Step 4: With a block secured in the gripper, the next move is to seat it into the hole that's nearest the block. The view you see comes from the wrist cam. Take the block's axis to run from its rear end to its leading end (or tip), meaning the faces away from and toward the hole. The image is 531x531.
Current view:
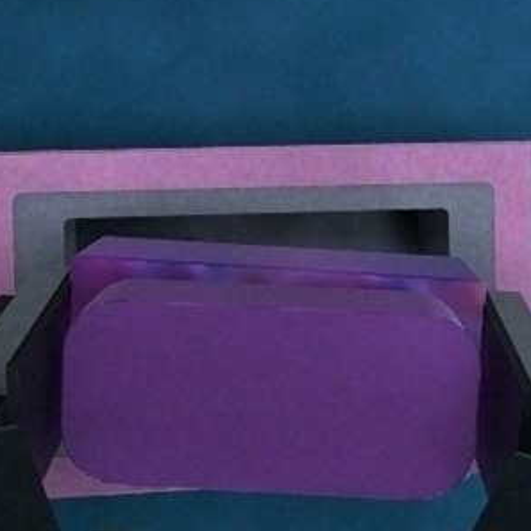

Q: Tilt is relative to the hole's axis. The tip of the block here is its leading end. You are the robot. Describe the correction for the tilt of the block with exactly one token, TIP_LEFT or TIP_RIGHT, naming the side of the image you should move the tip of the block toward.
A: TIP_LEFT

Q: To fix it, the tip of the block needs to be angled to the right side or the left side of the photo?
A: It needs to be angled to the left side.

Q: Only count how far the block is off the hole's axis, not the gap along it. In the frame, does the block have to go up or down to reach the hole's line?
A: It has to go up in the frame.

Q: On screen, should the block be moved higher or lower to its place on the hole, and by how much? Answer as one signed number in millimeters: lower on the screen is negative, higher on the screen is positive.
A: +2.4 mm

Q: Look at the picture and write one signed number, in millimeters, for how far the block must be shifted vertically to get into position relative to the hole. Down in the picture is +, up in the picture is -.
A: -2.4 mm

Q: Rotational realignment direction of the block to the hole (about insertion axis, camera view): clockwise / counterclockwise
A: counterclockwise

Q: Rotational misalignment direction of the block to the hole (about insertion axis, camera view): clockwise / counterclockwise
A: clockwise

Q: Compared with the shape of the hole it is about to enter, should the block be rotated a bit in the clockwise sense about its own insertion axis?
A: No

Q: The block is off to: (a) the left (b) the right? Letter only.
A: b

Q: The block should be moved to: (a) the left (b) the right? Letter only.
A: a

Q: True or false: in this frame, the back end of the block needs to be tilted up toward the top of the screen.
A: True
